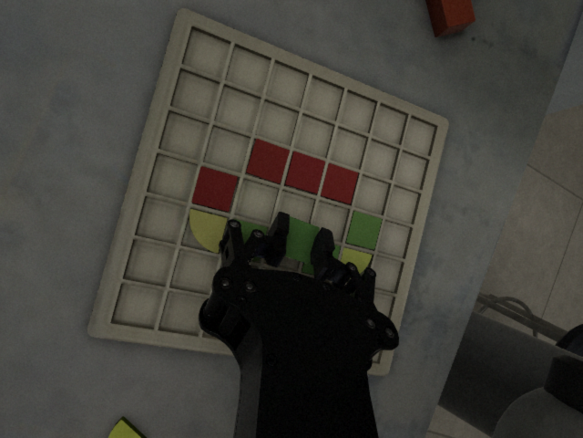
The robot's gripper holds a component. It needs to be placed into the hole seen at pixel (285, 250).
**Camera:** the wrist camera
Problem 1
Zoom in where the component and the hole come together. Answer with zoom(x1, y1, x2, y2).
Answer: zoom(240, 170, 360, 290)
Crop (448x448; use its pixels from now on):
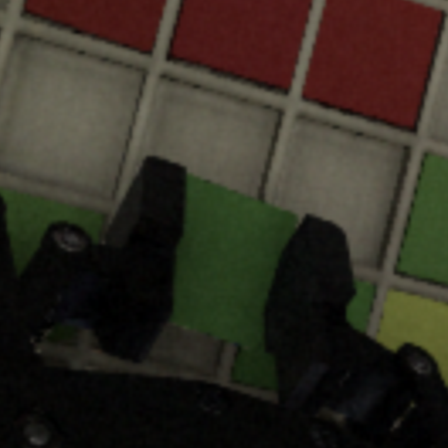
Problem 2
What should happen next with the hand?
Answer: Tilt the component's rear end 3° to the left and 7° toward the bottom of the picture, pivoting on its leading end. Roll it 5° anticlockwise, as seen from its rear end. Move the component 3 mm to the left and 10 mm toward the bottom of the picture. Then guide it straight in.
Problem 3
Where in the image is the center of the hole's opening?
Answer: [170, 300]
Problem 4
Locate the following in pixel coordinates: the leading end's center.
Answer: [208, 259]
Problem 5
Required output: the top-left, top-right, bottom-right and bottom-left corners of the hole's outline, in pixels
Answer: [123, 218], [249, 250], [216, 379], [88, 351]
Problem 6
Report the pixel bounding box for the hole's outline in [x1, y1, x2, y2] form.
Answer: [88, 218, 249, 379]
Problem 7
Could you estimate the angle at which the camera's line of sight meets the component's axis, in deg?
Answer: 17°
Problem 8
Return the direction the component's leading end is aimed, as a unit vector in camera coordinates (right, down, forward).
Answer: [-0.28, 0.09, 0.96]
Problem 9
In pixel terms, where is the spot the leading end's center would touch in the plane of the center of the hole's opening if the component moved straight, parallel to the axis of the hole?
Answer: [182, 249]
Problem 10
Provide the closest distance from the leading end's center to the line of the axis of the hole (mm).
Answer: 10 mm
